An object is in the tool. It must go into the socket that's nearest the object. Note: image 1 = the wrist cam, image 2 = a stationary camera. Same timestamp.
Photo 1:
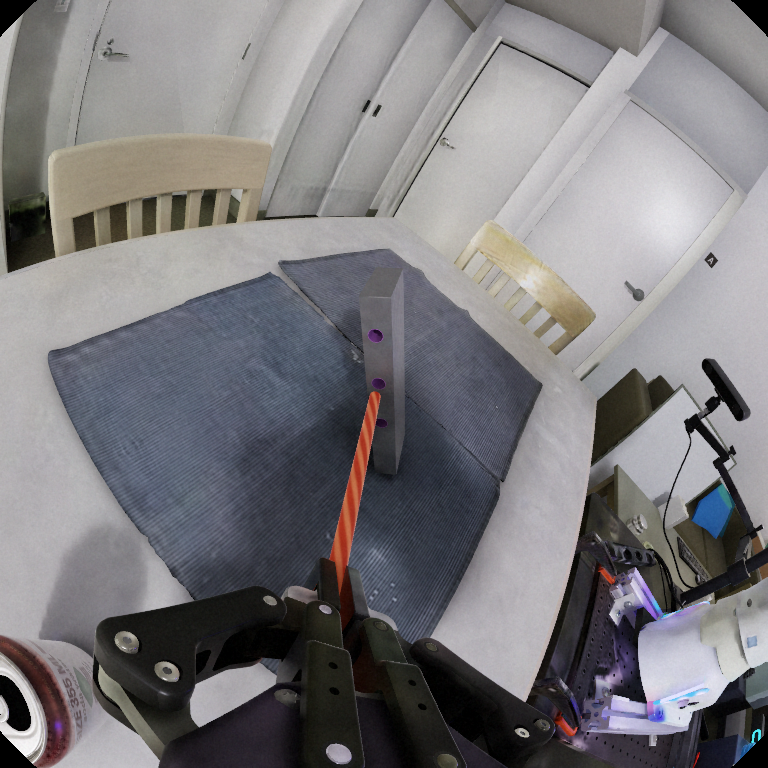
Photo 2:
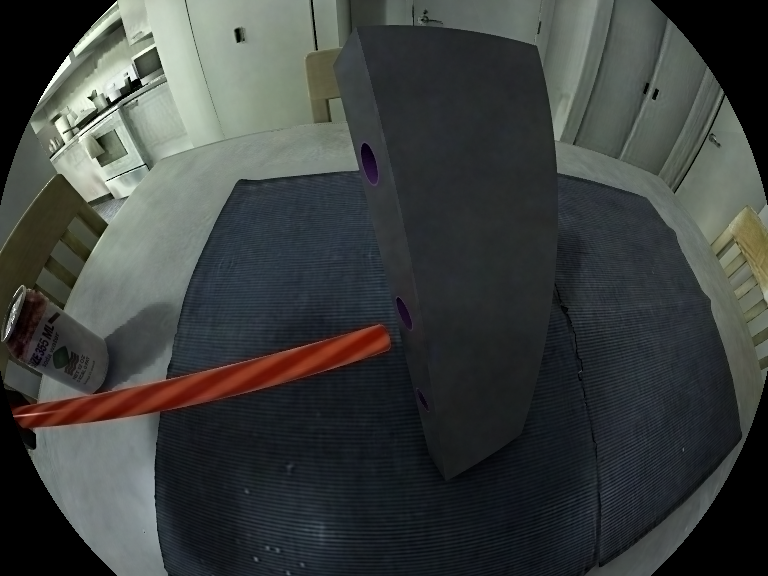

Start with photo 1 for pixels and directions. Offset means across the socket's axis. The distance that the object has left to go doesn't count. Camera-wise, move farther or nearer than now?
Nearer

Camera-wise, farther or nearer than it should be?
Farther

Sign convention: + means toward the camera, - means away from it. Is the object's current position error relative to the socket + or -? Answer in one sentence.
The error is -.

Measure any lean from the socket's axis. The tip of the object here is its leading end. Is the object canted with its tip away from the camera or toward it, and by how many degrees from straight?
Tip away from the camera, 13°

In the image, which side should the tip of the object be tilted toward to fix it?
Right

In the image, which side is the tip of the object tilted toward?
Left
